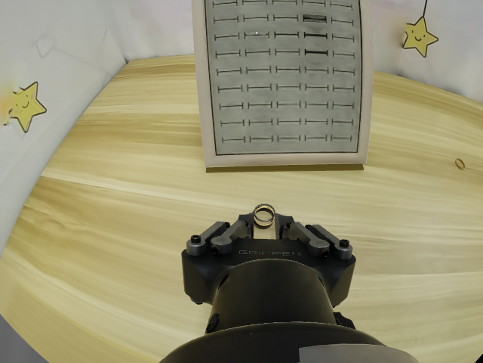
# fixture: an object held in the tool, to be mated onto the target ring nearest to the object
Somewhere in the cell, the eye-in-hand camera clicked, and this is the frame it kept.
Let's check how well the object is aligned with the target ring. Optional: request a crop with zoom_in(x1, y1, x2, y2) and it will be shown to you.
zoom_in(210, 150, 310, 250)
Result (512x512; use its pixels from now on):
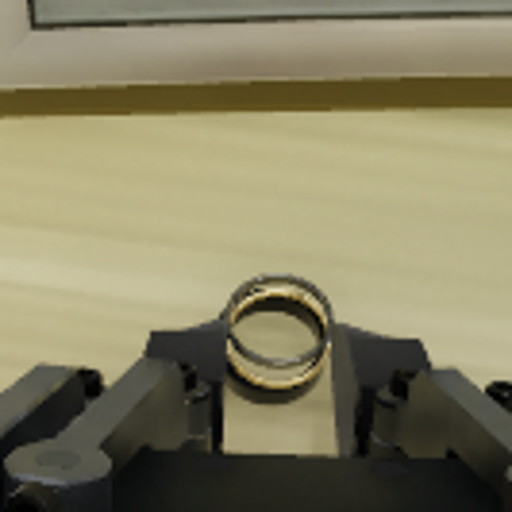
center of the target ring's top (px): (278, 335)
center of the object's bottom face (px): (278, 323)
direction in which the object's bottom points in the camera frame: [0.03, 0.67, 0.75]
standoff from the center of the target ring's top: 5 mm
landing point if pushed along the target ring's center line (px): (277, 335)
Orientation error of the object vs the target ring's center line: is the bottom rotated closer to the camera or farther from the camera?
closer
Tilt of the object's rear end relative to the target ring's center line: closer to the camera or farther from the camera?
farther
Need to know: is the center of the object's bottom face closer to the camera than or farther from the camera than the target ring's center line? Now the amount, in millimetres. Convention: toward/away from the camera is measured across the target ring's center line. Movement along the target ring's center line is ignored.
0 mm
